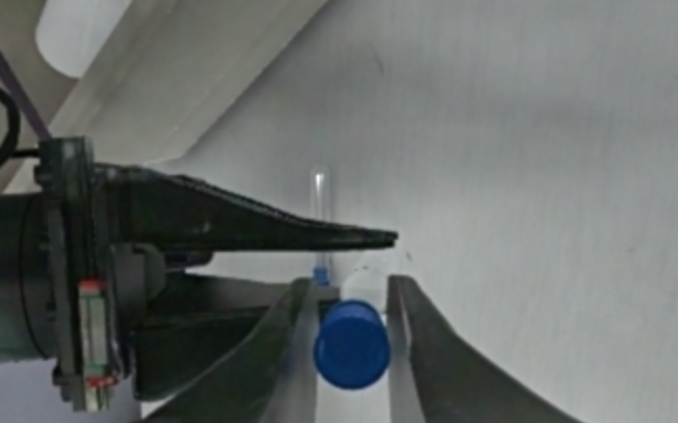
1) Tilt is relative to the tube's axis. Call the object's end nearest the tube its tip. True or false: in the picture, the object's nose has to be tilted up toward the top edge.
False
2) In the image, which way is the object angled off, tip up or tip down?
Tip up
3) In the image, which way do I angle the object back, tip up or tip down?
Tip down
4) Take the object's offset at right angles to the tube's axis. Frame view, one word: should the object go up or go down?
up
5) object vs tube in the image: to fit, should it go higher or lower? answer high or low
high
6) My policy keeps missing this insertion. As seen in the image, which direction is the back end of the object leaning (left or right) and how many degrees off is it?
Right, 4 degrees
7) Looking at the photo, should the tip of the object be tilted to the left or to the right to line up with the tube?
To the right.
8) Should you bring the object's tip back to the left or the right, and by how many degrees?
The right, 4°
